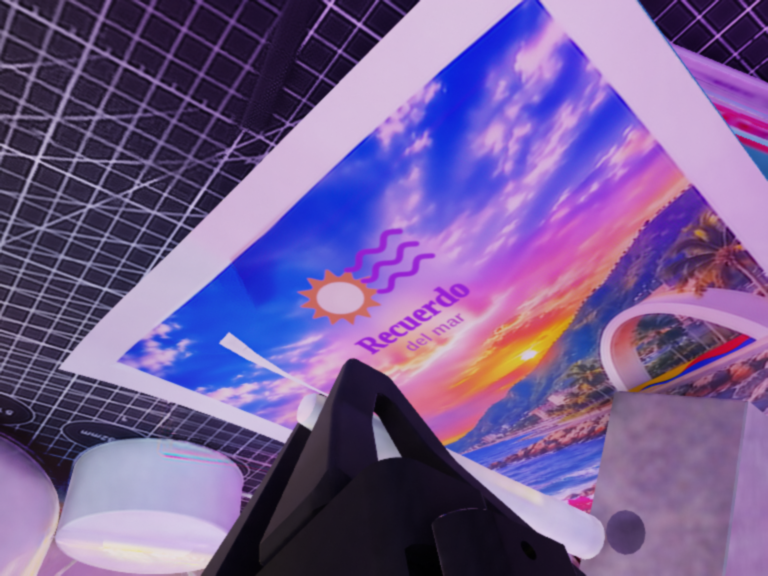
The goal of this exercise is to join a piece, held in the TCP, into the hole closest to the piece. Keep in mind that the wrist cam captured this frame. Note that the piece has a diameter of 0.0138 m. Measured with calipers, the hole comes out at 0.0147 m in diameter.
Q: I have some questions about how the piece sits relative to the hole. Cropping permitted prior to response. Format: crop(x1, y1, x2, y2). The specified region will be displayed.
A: crop(430, 356, 650, 576)
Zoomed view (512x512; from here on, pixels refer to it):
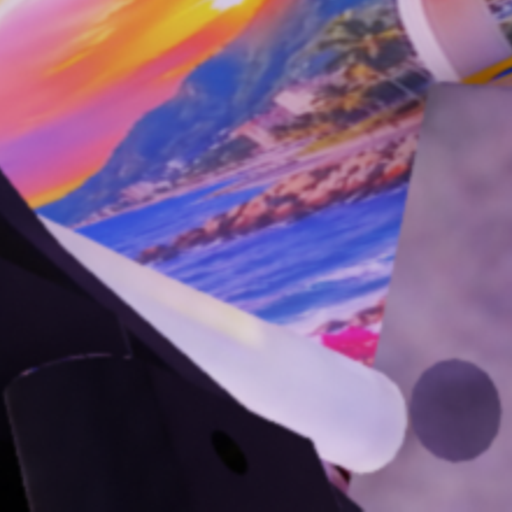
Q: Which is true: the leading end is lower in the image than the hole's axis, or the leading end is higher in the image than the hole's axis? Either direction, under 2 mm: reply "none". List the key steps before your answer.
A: Leading end at [370, 423], hole at [454, 409]
Gap along the axis ≈ 22.4 mm
Pushed straight in, it lands at [451, 455]
Its miss has a component of 43.9 px down in the image
Scale that way ≈ 6.88 px/mm
Offset = 43.9 / 6.88 = 6.4 mm
Answer: Lower
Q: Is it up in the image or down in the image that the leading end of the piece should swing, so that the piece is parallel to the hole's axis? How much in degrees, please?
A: Up, 2°
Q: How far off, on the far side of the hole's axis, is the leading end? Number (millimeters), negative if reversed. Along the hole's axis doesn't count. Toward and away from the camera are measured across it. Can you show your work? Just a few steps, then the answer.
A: Leading end at [370, 423], hole at [454, 409]
Gap along the axis ≈ 22.4 mm
Pushed straight in, it lands at [451, 455]
Its miss has a component of 9.9 px toward the camera
Scale that way ≈ 6.44 px/mm
Offset = 9.9 / 6.44 = 1.5 mm
Answer: -1.5
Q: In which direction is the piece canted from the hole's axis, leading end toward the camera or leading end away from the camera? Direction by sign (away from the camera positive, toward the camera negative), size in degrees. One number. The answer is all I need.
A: -7
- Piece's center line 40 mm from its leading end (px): [174, 335]
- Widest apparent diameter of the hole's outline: 104 px
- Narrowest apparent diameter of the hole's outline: 90 px
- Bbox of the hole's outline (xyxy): [410, 359, 500, 461]
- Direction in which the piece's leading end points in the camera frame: [0.77, 0.46, 0.44]
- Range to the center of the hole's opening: 25.5 cm
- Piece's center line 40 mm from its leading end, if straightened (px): [198, 356]
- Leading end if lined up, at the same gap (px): [374, 375]
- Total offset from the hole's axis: 6.6 mm
